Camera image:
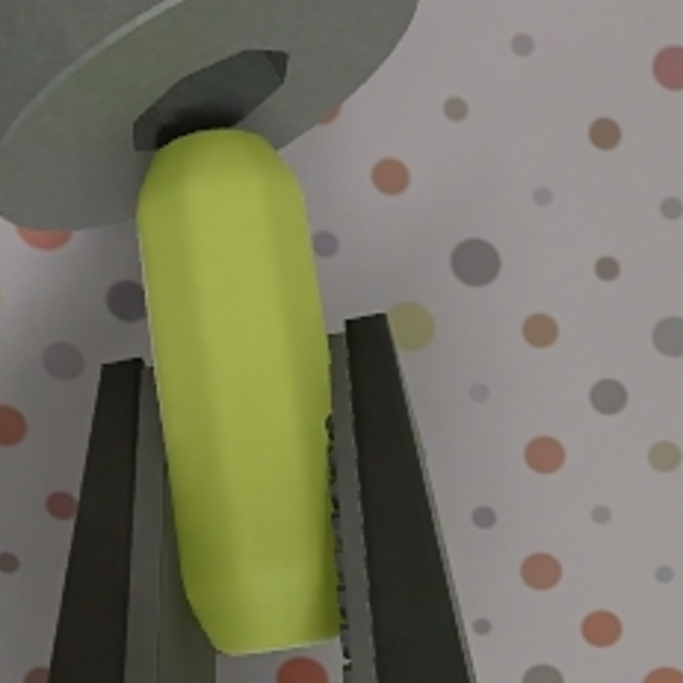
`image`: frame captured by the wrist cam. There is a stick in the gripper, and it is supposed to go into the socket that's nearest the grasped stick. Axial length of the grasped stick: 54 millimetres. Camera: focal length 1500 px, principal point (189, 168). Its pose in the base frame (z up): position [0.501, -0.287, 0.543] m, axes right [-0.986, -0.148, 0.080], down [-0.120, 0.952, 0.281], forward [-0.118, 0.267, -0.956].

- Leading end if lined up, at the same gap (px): (223, 124)

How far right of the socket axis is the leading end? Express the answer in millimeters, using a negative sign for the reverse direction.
-2.5

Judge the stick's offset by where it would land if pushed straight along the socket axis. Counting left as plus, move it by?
-2.5 mm

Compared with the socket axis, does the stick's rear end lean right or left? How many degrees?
Left, 20°
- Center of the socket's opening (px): (210, 102)

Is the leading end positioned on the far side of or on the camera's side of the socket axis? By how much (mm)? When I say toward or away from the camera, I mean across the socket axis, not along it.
Far side, 4.2 mm

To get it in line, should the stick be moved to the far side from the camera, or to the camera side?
To the camera side, 4.2 mm.
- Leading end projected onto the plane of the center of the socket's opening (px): (198, 125)
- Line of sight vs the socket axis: 68°

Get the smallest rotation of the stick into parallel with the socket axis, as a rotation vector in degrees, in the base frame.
[5, -11, 16]
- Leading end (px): (209, 146)
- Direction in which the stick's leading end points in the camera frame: [-0.13, -0.93, 0.34]

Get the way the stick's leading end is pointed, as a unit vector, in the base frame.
[0.20, -0.78, -0.60]

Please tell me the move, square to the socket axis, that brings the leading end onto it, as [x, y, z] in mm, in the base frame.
[-0.6, -3.6, 3.3]
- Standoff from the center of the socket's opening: 2.9 mm
